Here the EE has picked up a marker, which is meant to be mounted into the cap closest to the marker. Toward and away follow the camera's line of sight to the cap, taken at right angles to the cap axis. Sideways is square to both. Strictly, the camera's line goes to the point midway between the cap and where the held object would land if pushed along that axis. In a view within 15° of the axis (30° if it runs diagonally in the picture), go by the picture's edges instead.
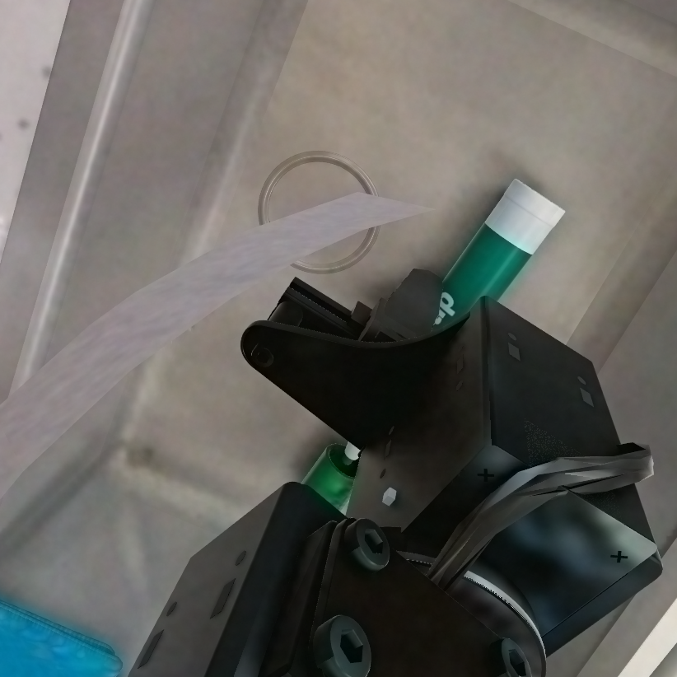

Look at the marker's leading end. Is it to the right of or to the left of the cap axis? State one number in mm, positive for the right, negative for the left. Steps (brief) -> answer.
Leading end at (345, 462), cap at (346, 461)
Gap along the axis ≈ 0.7 mm
Pushed straight in, it lands at (344, 463)
Its miss has a component of 0.7 px to the left
Scale that way ≈ 2.87 px/mm
Offset = 0.7 / 2.87 = 0.2 mm
Final answer: -0.2
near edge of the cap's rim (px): (340, 470)
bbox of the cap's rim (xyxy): [329, 446, 363, 476]
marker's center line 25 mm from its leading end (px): (383, 409)
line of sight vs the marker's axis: 57°
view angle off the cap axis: 58°
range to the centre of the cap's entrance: 21.3 cm
